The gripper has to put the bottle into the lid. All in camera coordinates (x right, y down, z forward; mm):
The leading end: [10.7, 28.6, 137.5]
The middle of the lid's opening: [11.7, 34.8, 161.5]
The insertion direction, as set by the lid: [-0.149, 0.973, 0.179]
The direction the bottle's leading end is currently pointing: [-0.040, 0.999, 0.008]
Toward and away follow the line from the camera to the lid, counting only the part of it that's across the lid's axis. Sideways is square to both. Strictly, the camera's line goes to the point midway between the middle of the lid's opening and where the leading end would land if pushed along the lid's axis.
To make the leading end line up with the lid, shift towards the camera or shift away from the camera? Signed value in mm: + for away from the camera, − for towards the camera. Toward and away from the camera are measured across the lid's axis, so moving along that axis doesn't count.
23

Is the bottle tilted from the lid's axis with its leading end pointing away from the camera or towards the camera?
Towards

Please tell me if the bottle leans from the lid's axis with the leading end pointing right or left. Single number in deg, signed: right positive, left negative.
7
